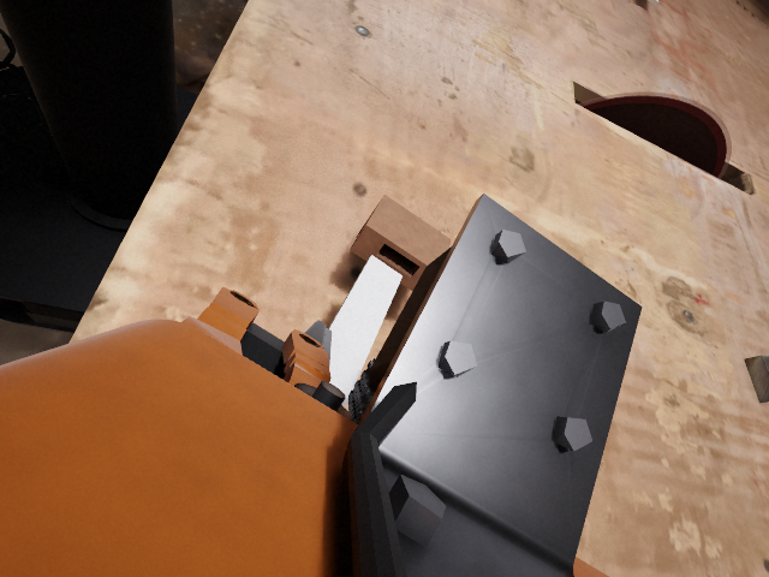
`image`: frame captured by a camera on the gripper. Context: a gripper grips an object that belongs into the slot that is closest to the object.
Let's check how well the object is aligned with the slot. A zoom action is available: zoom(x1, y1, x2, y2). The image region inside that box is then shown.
zoom(300, 170, 480, 350)
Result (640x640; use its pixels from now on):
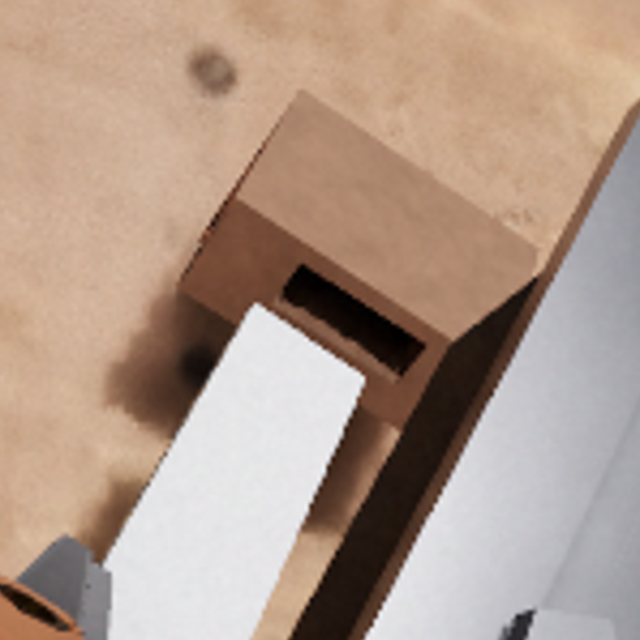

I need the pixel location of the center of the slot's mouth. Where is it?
(349, 324)

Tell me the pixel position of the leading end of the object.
(301, 352)

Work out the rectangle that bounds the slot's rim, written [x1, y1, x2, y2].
[271, 262, 428, 384]

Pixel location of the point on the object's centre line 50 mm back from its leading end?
(195, 559)

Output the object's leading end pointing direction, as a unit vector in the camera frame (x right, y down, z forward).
[0.28, -0.59, 0.76]

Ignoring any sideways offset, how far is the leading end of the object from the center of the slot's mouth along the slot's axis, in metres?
0.016 m

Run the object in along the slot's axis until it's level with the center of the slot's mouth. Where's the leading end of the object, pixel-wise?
(323, 303)

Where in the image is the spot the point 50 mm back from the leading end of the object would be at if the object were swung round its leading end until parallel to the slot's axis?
(212, 549)

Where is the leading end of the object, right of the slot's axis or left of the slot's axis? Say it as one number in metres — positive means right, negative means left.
-0.005

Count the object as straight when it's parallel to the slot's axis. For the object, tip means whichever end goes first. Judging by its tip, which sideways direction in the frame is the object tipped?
Right

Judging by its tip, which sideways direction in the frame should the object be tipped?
Left

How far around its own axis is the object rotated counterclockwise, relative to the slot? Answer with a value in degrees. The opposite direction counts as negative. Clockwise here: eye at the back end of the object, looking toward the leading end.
-1

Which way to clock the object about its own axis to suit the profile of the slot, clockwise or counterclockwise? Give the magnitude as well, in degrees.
Counterclockwise, 1 deg

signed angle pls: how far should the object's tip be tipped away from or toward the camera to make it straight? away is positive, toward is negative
+3°

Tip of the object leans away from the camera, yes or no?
No
